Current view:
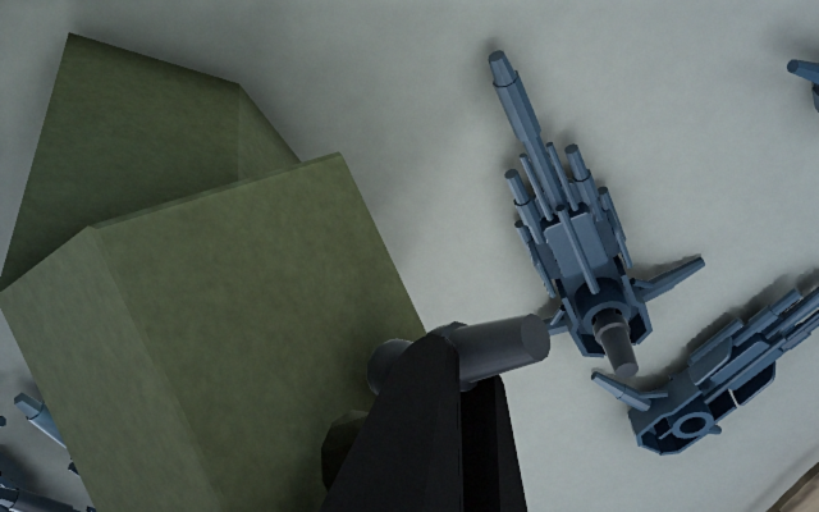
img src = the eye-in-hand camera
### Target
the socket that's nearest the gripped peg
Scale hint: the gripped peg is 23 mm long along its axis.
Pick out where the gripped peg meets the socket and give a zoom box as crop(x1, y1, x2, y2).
crop(250, 92, 670, 512)
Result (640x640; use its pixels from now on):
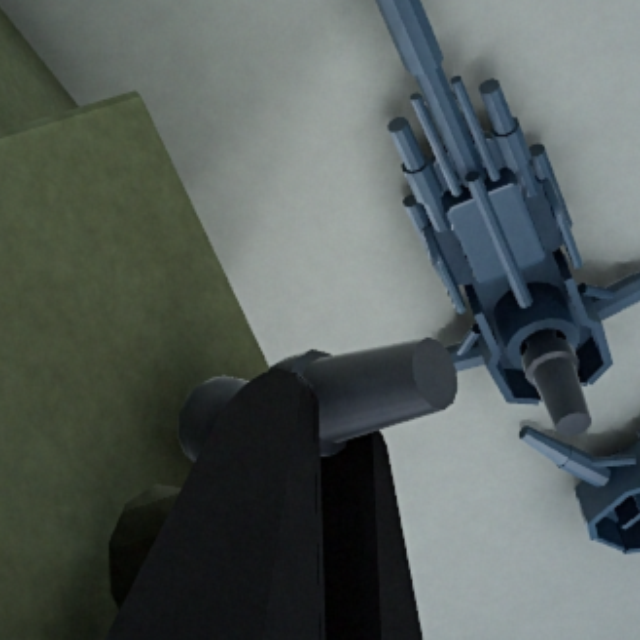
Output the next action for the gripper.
Swing the gripped peg's rear end 5° toward the top of the picture, pivoting on its leading end. Shift the gripped peg 9 mm toward the bottom of the picture and 3 mm to the near side. Then guide it straight in.
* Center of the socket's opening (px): (178, 573)
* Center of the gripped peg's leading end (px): (192, 434)
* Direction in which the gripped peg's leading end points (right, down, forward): [-0.71, 0.25, 0.66]
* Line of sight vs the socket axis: 42°
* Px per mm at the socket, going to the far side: 10.1
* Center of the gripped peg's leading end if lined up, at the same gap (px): (204, 565)
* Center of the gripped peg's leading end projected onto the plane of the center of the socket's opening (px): (166, 443)
